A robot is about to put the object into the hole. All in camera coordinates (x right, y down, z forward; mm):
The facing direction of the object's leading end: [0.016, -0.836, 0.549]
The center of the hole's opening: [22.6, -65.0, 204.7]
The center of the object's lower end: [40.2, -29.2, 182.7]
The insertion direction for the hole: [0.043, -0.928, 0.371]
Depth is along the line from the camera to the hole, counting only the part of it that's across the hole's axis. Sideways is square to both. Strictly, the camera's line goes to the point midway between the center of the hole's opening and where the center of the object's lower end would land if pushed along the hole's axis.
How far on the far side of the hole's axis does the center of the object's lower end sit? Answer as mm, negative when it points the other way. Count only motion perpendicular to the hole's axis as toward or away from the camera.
-4.0
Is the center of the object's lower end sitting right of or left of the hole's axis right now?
right
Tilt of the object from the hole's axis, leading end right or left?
left
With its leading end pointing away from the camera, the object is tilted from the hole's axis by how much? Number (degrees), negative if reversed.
+11
